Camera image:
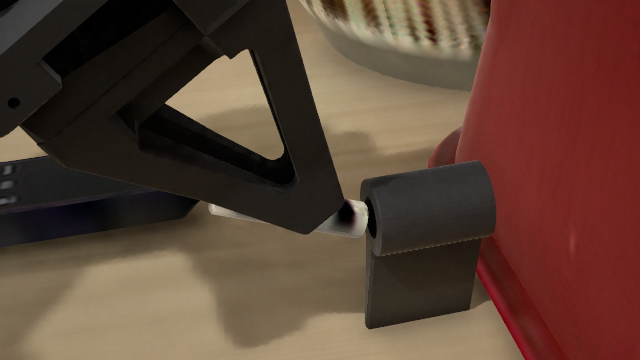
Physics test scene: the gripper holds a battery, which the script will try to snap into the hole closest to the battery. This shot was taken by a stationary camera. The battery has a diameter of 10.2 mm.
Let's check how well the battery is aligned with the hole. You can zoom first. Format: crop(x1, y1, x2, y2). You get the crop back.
crop(300, 170, 400, 270)
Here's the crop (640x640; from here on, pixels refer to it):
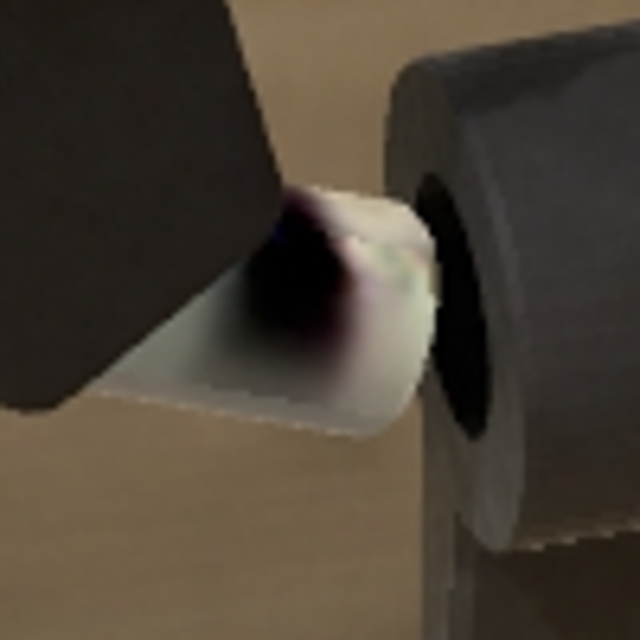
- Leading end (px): x=414, y=326
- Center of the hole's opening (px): x=452, y=306
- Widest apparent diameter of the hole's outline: 271 px
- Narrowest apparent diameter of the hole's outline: 61 px
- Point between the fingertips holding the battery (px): x=130, y=241
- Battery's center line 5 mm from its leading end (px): x=308, y=307
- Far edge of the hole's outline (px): x=422, y=312
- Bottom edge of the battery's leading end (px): x=399, y=443
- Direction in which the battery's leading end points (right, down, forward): [0.93, 0.17, 0.32]
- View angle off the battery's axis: 69°
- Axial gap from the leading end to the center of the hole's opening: 2.4 mm
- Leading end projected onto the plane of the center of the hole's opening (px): x=467, y=316
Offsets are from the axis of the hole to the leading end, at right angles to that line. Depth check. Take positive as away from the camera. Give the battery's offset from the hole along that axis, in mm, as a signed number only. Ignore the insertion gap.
-2.6
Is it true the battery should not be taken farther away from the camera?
No
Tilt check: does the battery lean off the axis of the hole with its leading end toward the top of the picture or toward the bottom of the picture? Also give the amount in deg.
Down, 18°
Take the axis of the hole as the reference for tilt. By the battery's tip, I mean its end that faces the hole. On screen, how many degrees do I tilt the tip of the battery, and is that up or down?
18°, up
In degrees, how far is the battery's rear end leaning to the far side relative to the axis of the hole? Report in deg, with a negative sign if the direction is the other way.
-10
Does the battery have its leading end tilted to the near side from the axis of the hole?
No
